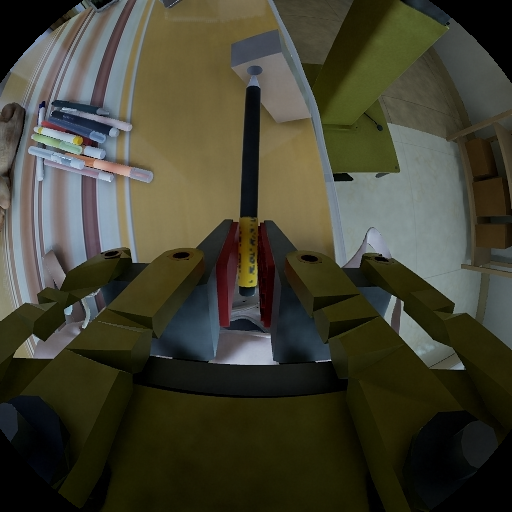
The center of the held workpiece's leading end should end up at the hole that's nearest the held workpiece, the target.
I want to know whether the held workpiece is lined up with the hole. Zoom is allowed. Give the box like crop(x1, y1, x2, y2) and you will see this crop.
crop(210, 50, 310, 150)
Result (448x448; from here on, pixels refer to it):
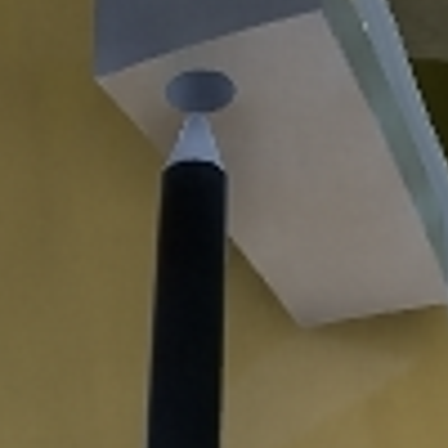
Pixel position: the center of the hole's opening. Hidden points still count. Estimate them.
[200, 92]
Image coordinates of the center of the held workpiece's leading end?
[197, 112]
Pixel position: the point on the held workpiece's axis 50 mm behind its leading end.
[185, 399]
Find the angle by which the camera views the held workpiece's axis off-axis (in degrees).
46°
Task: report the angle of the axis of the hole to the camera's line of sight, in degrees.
45°
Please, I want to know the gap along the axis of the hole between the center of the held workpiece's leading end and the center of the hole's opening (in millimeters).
1.5 mm
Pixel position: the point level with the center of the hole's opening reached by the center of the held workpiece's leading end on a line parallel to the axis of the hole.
[196, 105]
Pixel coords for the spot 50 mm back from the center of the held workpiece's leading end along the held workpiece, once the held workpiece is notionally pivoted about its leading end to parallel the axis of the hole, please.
[212, 399]
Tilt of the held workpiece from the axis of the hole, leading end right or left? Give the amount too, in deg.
right, 4°
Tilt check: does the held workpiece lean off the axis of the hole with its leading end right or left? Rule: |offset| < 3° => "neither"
right
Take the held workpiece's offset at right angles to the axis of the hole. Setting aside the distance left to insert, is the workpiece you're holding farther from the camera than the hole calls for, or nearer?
Farther
